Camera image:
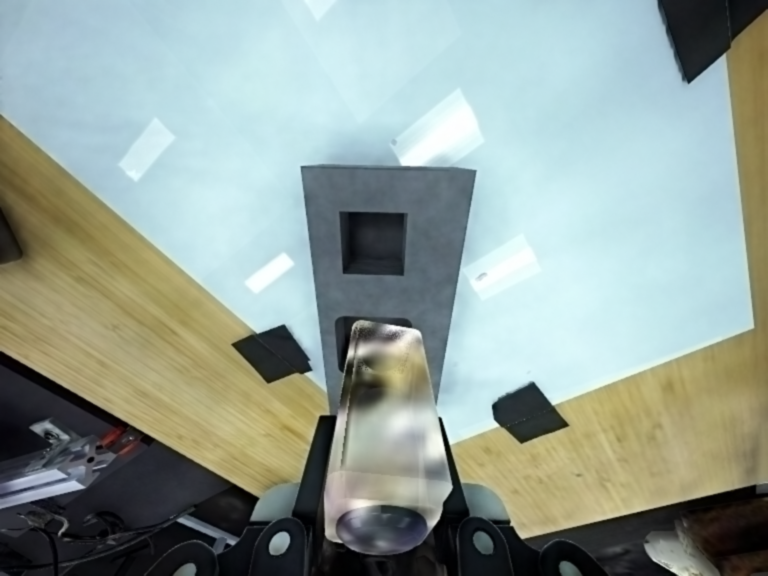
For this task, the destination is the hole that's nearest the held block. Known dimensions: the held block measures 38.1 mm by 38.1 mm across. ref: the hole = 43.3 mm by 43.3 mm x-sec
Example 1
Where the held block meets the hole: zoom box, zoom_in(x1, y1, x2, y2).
zoom_in(170, 156, 590, 576)
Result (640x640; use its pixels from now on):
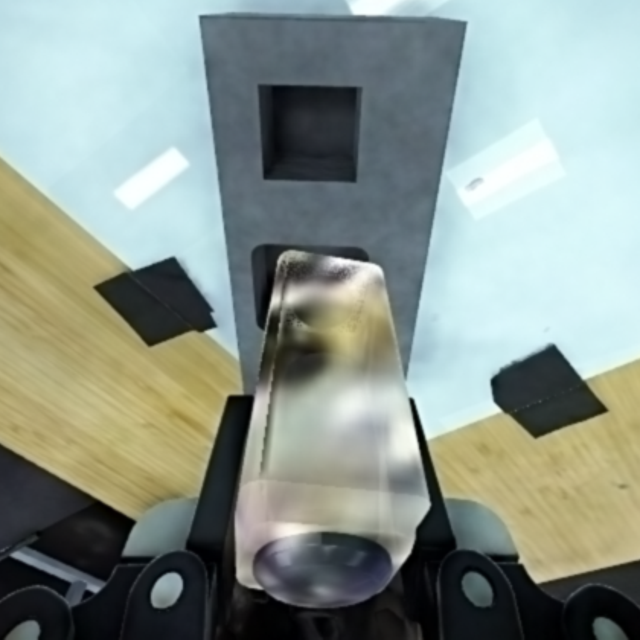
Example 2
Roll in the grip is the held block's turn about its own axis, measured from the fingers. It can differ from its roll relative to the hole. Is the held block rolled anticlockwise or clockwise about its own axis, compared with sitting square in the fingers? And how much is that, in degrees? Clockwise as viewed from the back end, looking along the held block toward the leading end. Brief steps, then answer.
Across its leading end, its midline runs from (273, 287) to (371, 302)
Square in the fingers, that would run from (272, 293) to (373, 296)
So it's rolled about 10° clockwise
Answer: clockwise, 10 deg
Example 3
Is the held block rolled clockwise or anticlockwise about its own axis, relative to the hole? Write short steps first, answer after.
Across its leading end, its midline runs from (273, 287) to (371, 302)
Matched to the hole, that would run from (272, 294) to (373, 295)
So it's rolled about 11° clockwise
Answer: clockwise
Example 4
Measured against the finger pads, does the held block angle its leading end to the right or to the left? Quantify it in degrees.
right, 1 deg
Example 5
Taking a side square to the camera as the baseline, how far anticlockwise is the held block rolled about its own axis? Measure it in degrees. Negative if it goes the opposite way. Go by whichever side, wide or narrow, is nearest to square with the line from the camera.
-12
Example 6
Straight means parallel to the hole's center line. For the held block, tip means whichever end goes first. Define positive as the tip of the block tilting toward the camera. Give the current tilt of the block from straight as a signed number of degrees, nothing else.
2
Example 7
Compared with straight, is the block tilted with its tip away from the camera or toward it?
It's tilted with its tip toward the camera.
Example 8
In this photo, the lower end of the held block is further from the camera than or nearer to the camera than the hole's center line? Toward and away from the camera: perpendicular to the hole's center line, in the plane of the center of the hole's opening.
nearer
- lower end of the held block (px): (323, 295)
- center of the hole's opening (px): (309, 292)
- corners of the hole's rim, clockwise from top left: (249, 243), (370, 247), (362, 335), (257, 331)
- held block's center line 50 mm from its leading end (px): (322, 427)
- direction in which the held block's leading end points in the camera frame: [0.00, -0.49, 0.87]
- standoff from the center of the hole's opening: 2.5 mm
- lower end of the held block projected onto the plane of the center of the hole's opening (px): (323, 290)
